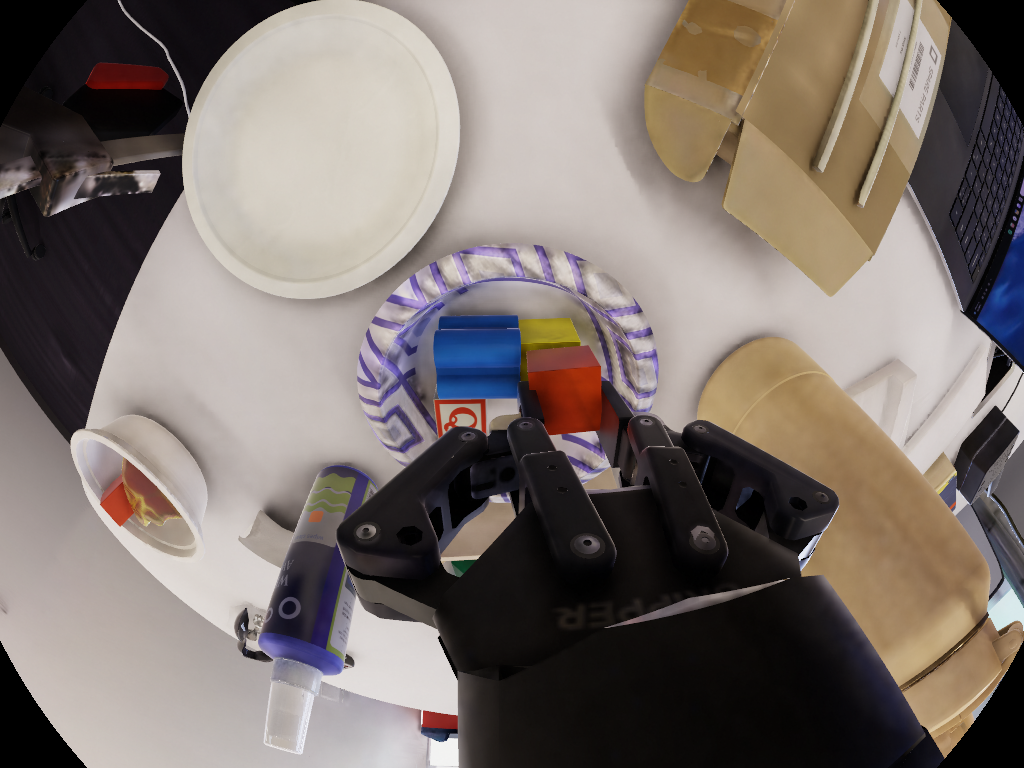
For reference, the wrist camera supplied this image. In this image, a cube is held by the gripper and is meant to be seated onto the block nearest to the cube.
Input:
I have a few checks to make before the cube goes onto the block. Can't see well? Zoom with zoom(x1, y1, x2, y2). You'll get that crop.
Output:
zoom(480, 290, 620, 430)
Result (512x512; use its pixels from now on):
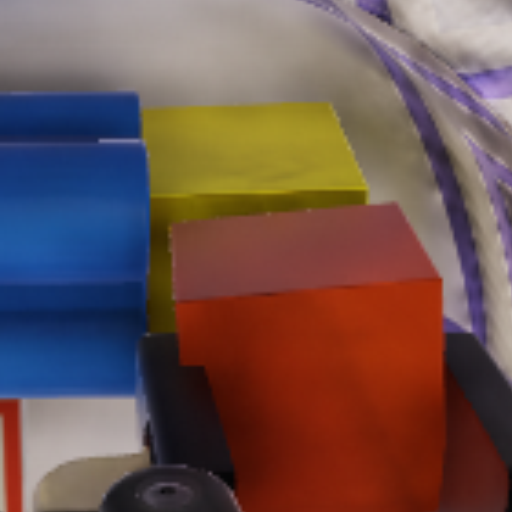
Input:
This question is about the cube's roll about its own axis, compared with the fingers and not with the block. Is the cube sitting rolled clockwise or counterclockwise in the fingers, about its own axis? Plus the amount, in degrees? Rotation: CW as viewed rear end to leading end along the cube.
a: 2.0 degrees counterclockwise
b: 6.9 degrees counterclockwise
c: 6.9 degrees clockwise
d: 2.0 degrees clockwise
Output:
b
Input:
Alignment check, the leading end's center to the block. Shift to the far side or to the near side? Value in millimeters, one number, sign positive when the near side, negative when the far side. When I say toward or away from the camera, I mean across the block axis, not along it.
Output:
1.6
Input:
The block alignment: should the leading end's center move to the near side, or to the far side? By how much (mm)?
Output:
1.6 mm to the near side
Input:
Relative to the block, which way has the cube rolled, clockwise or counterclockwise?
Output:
Counterclockwise
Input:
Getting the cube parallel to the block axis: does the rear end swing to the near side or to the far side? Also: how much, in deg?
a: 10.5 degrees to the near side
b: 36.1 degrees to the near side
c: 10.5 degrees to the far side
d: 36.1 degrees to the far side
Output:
c
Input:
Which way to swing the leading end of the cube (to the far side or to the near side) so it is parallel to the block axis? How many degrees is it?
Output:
10.5 degrees to the near side
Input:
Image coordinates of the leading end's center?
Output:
[292, 318]
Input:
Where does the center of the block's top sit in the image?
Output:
[255, 291]
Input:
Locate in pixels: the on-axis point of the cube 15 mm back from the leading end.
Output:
[304, 364]
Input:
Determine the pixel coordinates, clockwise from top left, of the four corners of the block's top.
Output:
[142, 195], [371, 187], [358, 378], [146, 388]
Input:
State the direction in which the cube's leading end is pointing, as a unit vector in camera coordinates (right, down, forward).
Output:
[0.02, -0.38, 0.93]
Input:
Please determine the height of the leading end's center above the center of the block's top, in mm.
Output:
6.2
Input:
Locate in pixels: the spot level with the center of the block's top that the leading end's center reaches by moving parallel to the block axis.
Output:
[285, 294]
